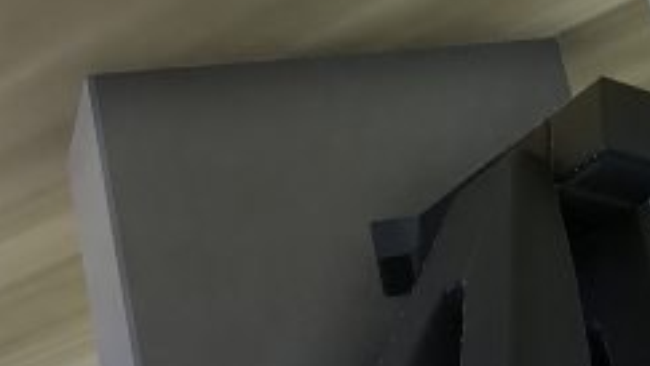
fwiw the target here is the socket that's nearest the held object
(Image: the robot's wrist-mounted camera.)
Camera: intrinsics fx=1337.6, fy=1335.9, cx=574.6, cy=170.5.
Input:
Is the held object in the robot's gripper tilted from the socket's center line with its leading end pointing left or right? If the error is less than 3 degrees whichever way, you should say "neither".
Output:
left
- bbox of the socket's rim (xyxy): [368, 209, 479, 297]
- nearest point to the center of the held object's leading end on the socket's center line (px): (435, 243)
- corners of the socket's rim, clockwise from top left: (368, 222), (462, 209), (479, 282), (384, 297)
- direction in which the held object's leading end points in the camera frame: [-0.56, 0.39, 0.73]
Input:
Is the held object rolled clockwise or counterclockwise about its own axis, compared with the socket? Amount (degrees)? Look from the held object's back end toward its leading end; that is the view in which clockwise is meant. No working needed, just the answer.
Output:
17 degrees clockwise
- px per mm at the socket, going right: 7.8
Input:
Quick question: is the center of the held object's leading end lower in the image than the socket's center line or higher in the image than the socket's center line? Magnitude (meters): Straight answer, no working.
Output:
0.0011 m lower
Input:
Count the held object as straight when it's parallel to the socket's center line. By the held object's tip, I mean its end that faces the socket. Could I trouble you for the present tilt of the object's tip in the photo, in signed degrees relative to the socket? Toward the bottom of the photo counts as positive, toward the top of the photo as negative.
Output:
+8°
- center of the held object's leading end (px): (457, 255)
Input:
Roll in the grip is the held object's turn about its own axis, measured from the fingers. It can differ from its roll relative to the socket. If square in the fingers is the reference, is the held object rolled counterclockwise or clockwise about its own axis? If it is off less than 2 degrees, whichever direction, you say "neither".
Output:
counterclockwise
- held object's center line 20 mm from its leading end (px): (547, 193)
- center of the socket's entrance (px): (424, 252)
